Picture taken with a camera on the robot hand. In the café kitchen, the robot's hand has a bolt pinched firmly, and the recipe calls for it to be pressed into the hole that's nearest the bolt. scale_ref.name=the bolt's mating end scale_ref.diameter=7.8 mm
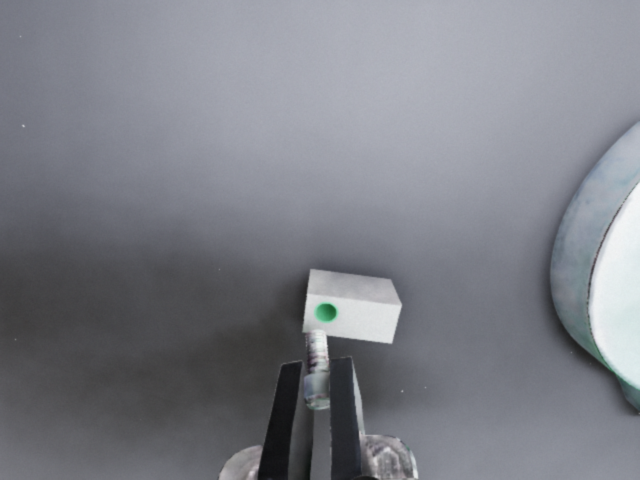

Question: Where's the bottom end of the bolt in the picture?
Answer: x=315, y=334
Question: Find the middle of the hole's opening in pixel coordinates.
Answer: x=326, y=312
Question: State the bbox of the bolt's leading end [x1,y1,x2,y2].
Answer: [305, 329, 326, 339]
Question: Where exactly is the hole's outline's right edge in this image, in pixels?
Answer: x=336, y=313
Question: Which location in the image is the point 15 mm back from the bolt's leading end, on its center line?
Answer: x=318, y=374
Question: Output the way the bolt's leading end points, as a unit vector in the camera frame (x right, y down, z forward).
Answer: [-0.08, -0.69, 0.72]
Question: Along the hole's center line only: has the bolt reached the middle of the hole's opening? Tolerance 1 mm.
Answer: No
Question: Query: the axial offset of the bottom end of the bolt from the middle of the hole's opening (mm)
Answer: 9.8
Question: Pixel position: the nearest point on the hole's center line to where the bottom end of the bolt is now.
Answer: x=325, y=327
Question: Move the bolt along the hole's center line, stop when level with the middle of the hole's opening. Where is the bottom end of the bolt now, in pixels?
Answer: x=316, y=319
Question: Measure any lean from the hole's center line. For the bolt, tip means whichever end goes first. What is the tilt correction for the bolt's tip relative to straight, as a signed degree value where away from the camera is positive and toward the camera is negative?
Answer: +24.4°
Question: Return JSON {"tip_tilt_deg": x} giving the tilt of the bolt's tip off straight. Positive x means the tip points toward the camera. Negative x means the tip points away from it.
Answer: {"tip_tilt_deg": 24.4}
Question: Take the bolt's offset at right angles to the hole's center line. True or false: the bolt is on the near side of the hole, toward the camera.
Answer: False
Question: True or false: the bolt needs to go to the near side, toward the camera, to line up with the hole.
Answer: True
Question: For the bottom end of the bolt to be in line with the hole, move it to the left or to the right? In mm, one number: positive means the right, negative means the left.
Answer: 3.7
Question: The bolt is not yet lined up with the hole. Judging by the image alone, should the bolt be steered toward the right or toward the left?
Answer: Toward the right
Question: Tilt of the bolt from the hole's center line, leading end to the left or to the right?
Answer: Left
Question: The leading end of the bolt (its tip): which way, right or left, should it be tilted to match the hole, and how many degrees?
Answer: Right, 7.4°
